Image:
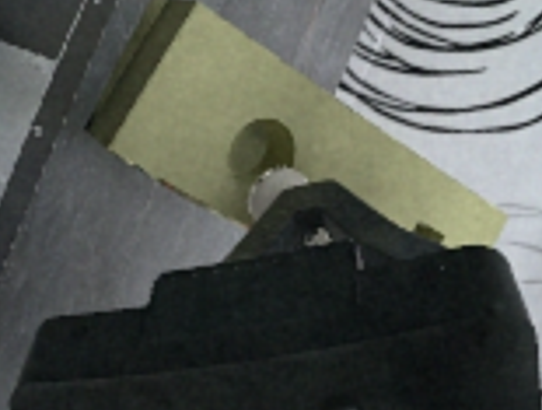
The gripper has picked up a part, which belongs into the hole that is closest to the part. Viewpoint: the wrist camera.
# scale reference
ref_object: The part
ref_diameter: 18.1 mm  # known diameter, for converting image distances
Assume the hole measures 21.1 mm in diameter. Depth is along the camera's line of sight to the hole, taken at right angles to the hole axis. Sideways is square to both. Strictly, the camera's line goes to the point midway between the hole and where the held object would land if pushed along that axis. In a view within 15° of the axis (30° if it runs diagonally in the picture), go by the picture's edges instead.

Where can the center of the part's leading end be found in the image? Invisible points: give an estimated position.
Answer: (275, 195)
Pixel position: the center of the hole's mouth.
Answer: (262, 154)
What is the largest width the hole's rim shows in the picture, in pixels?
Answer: 75 px
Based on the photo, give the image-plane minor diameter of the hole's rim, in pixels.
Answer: 64 px
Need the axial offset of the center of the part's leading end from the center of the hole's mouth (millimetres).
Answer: 6.4 mm
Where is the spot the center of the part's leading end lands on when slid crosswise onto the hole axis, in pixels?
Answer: (273, 160)
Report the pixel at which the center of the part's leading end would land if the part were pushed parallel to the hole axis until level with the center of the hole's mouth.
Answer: (264, 189)
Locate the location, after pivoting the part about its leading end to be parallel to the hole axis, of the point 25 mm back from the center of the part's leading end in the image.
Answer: (322, 222)
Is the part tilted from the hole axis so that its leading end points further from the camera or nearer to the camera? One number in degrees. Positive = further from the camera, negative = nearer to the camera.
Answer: -3
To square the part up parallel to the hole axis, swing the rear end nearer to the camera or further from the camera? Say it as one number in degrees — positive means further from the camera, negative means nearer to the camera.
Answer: -3
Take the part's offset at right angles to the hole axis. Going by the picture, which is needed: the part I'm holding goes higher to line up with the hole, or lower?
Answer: higher
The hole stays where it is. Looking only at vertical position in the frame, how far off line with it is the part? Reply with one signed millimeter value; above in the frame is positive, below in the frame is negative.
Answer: -8.5 mm
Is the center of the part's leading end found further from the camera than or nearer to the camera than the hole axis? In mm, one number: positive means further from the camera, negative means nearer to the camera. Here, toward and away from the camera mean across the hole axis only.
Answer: 5.9
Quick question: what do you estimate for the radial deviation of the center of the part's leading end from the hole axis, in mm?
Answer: 10.3 mm
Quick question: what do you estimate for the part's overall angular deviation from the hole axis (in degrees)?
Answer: 5 deg
